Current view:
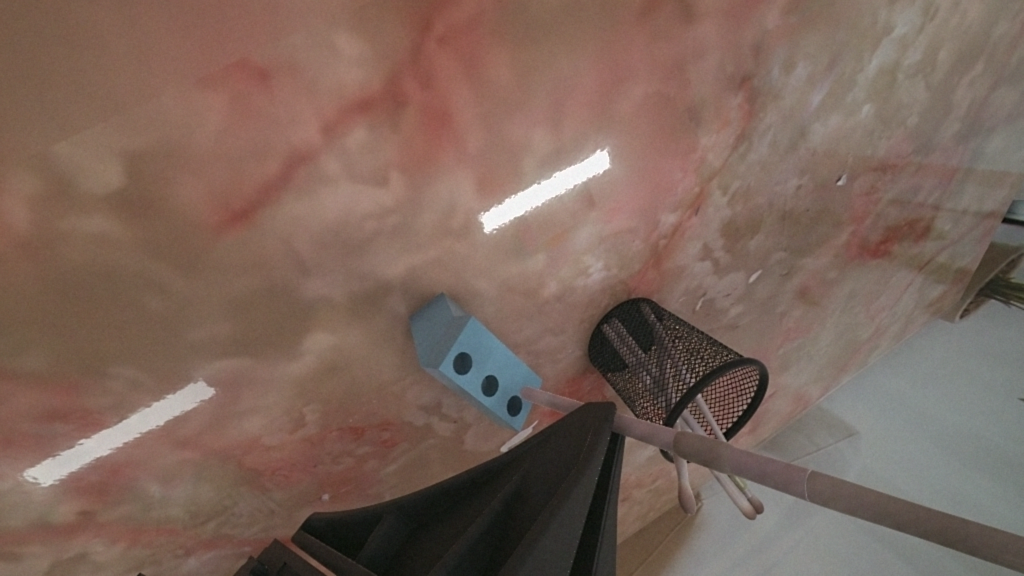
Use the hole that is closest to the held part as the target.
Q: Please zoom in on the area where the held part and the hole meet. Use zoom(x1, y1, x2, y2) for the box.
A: zoom(450, 330, 550, 430)
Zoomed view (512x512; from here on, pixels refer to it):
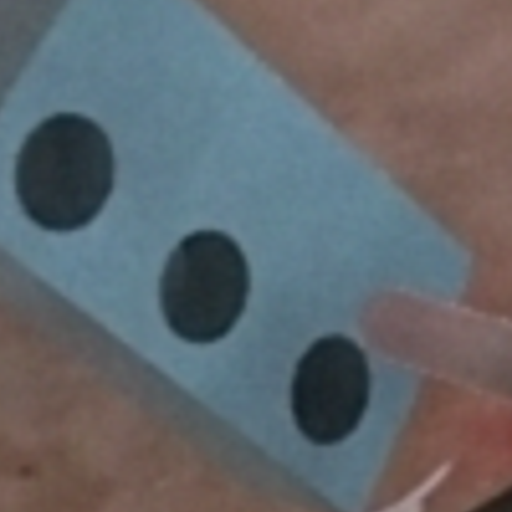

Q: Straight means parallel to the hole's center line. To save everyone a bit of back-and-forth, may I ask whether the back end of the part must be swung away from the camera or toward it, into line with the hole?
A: Away

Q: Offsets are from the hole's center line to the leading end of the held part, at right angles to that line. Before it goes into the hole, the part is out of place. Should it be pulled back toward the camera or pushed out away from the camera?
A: Pulled back

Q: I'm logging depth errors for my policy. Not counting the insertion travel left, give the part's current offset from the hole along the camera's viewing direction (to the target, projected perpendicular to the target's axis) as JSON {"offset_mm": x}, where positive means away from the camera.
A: {"offset_mm": 4.4}
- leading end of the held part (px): [371, 316]
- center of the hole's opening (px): [205, 286]
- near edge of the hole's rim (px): [160, 278]
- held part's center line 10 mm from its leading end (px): [438, 338]
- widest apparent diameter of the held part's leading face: 59 px
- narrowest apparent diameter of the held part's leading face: 44 px
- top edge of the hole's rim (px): [215, 229]
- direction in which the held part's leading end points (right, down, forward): [-0.58, 0.05, 0.82]
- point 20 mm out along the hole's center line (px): [334, 309]
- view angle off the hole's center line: 37.8 deg
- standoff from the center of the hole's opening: 20.5 mm
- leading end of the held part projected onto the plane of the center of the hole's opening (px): [238, 292]
